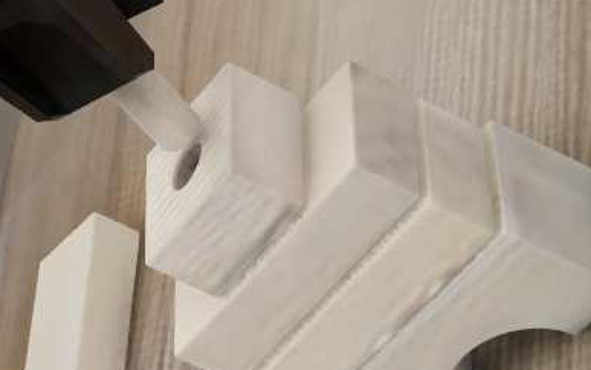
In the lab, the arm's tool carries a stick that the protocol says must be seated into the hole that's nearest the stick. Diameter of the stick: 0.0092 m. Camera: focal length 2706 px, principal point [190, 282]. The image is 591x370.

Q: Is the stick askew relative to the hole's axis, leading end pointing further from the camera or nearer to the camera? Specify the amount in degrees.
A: further, 15 deg
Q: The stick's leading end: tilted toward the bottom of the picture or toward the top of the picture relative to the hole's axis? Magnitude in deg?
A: down, 17 deg
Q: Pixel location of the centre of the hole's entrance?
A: [185, 165]
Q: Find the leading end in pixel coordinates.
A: [181, 132]
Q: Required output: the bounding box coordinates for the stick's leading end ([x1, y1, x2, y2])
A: [161, 112, 201, 153]
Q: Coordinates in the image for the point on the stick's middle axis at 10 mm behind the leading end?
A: [149, 100]
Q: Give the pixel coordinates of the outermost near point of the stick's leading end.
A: [193, 140]
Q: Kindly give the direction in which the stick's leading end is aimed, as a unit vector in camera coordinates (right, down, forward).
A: [0.58, 0.56, 0.59]
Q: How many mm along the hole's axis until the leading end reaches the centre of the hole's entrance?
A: 3.5 mm
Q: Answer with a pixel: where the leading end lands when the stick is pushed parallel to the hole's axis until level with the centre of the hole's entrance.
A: [197, 140]
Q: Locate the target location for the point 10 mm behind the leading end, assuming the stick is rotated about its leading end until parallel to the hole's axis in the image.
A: [135, 111]
